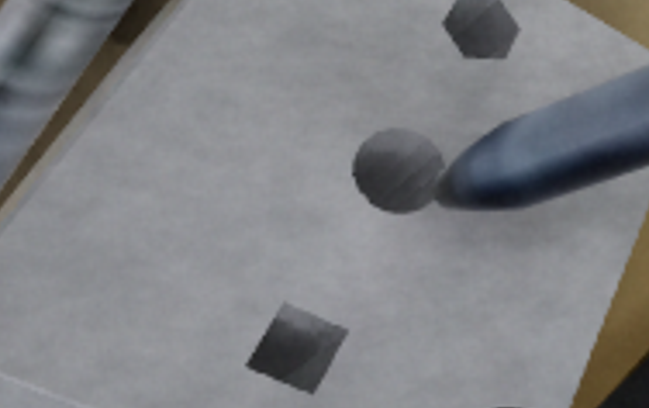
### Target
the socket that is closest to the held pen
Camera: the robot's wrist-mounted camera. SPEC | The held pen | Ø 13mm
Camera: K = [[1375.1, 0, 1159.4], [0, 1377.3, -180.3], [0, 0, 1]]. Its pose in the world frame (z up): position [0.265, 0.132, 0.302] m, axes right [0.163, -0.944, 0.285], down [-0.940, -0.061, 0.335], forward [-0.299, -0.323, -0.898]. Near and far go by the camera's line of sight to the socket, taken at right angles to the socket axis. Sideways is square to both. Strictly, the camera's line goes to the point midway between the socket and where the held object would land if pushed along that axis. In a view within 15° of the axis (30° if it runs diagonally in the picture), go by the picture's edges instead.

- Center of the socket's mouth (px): (400,170)

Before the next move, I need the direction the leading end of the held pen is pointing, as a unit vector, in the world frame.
[-0.59, 0.59, -0.55]
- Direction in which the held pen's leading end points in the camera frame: [-0.81, 0.34, 0.48]

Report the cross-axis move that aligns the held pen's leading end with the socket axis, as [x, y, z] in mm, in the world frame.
[5.1, 4.2, -3.5]
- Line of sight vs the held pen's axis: 31°
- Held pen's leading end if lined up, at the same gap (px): (427,147)

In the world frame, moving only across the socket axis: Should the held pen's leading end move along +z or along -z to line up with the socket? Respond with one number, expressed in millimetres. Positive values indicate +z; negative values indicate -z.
-3.5

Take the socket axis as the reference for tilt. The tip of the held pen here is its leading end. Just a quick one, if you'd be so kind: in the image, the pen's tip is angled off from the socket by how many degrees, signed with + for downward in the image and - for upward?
-10°

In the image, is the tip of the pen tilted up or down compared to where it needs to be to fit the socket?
up
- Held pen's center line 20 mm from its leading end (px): (529,160)
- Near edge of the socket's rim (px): (364,198)
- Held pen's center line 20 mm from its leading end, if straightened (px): (518,136)

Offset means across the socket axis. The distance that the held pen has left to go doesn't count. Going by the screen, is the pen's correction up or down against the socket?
The correction is up on the screen.

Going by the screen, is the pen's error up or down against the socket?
The error is down on the screen.
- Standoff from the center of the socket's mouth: 9.0 mm
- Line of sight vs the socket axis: 32°
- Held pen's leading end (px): (453,188)
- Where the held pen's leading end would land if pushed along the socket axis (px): (425,210)
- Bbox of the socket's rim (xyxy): [352, 128, 445, 213]
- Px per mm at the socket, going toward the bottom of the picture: 6.4
